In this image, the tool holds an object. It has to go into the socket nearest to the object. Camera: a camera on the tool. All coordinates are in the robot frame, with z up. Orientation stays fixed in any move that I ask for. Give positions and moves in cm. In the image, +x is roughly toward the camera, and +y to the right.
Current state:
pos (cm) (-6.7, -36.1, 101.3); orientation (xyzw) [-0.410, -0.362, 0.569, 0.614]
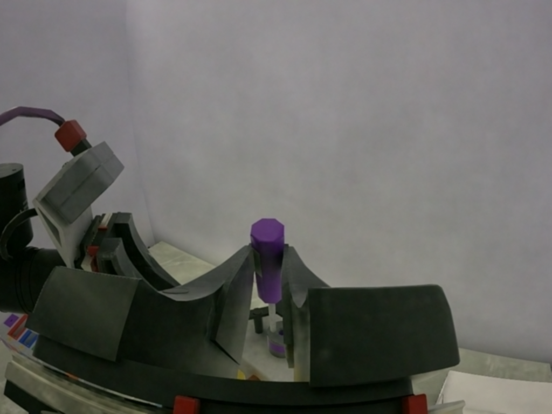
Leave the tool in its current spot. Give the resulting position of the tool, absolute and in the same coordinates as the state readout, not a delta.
(-6.7, -36.1, 101.3)
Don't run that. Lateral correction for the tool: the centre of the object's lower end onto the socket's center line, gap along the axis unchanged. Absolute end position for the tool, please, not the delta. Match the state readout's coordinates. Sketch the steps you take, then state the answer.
Now at (-6.7, -36.1, 101.3)
Move by (-0.1, 0.8, 0.0)
x: -6.7 - 0.1 = -6.8
y: -36.1 + 0.8 = -35.3
z: 101.3 + 0.0 = 101.3
Answer: (-6.8, -35.3, 101.3)
